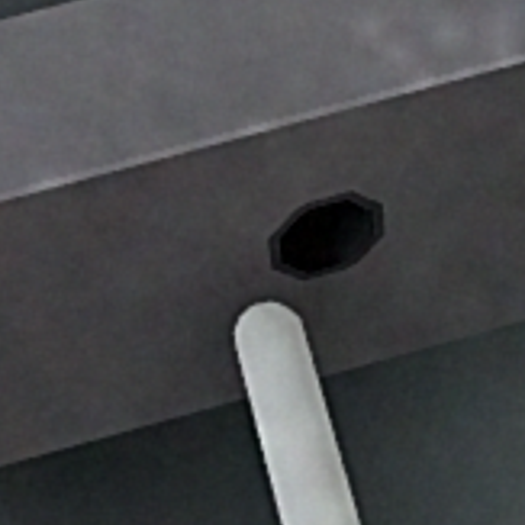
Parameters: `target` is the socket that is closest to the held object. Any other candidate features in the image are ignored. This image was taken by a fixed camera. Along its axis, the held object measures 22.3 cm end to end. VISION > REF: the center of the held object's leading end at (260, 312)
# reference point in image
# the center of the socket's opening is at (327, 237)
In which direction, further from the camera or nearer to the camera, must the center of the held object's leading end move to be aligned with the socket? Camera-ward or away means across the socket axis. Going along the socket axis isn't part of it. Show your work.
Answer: Leading end at (260, 312), socket at (327, 237)
Gap along the axis ≈ 2.9 mm
Pushed straight in, it lands at (251, 288)
Its miss has a component of 21.1 px further from the camera
Scale that way ≈ 7.26 px/mm
Offset = 21.1 / 7.26 = 2.9 mm
Answer: nearer
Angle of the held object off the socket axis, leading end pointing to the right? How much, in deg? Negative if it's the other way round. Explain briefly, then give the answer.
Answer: Leading end at (260, 312)
10 mm back along its center line: (291, 398)
If it were straight, that would be at (290, 399)
The difference has a component of 1.2 px to the right
At about 11.68 px/mm, that's 1.2 / 11.68 = 0.1 mm
Its rear end leans asin(0.1 / 10) = 1° that way, so its leading end points to the left
Answer: -1
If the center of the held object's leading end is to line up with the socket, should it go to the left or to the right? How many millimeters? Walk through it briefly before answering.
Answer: Leading end at (260, 312), socket at (327, 237)
Gap along the axis ≈ 2.9 mm
Pushed straight in, it lands at (251, 288)
Its miss has a component of 88.3 px to the left
Scale that way ≈ 11.24 px/mm
Offset = 88.3 / 11.24 = 7.9 mm
Answer: right, 7.9 mm
